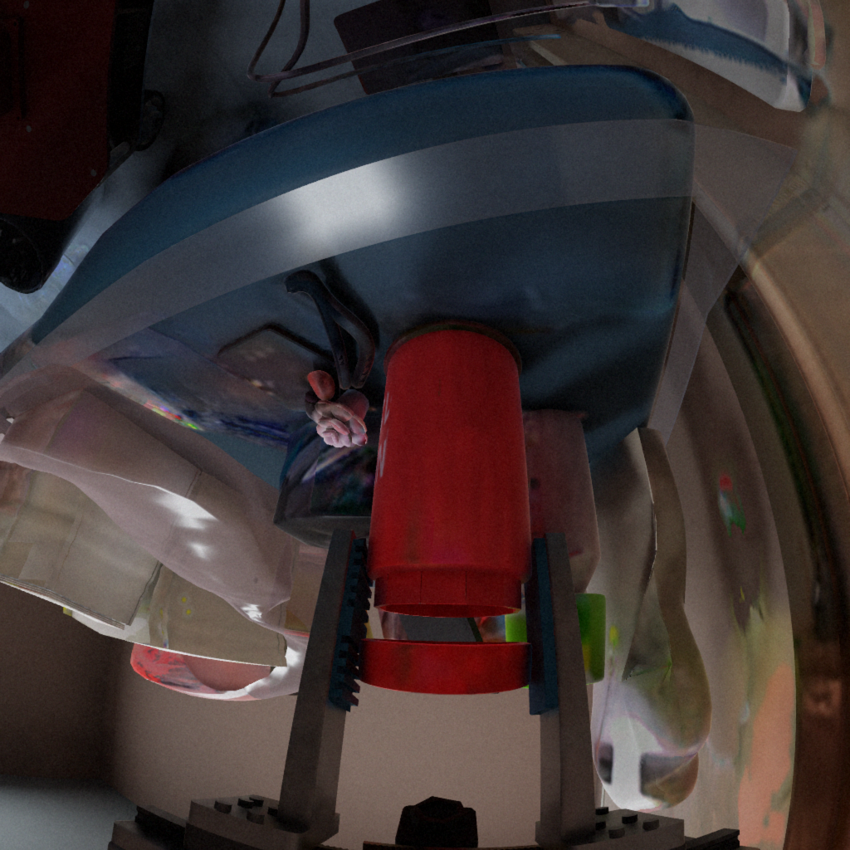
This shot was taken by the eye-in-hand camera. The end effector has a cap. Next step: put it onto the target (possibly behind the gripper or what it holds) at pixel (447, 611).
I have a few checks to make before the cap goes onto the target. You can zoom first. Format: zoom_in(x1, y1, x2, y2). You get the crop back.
zoom_in(350, 500, 640, 790)
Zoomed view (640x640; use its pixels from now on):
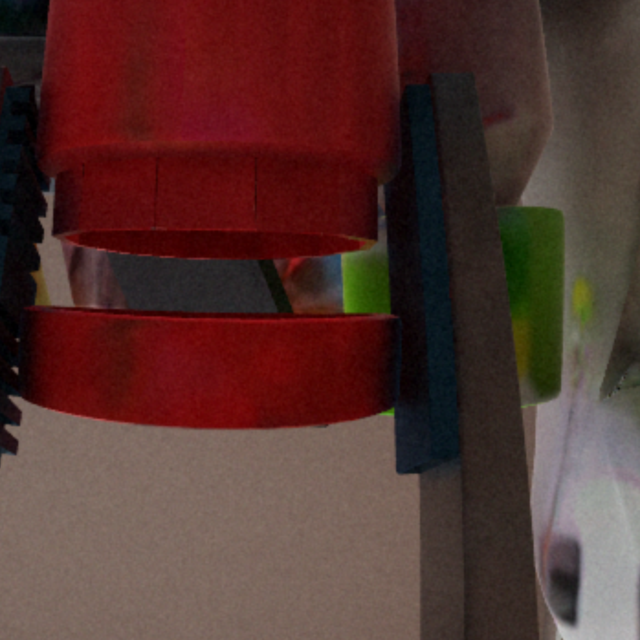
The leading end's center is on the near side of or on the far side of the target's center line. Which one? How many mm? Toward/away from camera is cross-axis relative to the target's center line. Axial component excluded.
Unclear from this view: somewhere between 7.0 mm to the near side and 4.0 mm to the far side. A closer look or another angle would help.
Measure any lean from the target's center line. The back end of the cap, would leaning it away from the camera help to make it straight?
No
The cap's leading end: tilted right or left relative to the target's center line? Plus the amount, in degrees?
0°
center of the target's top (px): (215, 246)
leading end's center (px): (211, 315)
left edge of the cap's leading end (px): (23, 304)
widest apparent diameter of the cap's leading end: 380 px
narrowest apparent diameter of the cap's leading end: 12 px
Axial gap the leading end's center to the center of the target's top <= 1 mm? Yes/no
no
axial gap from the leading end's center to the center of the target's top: 9.0 mm
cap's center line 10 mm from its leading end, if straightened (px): (208, 391)
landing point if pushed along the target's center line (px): (213, 246)
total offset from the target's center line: 0.3 mm
